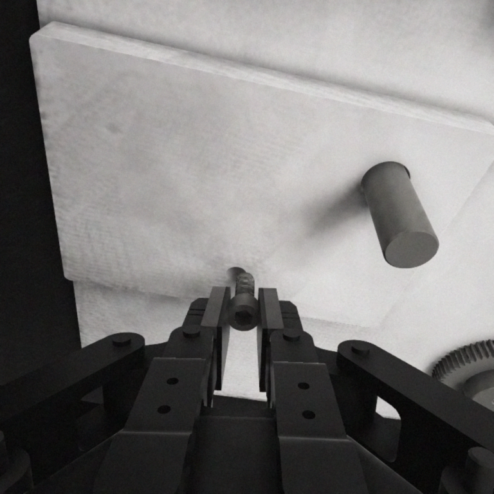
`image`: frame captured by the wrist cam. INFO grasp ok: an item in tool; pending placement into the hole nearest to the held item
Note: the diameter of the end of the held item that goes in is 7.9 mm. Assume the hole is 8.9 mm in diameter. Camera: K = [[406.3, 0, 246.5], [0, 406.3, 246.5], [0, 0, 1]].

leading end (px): (245, 280)
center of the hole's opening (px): (236, 274)
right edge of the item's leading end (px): (254, 280)
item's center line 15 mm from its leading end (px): (244, 299)
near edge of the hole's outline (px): (236, 267)
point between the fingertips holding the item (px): (243, 318)
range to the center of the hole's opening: 17.9 cm
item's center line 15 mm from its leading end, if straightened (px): (244, 307)
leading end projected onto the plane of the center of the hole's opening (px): (245, 275)

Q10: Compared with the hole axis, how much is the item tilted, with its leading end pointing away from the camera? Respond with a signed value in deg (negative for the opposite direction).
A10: 16.2

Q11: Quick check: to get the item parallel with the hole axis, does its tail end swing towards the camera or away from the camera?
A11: away
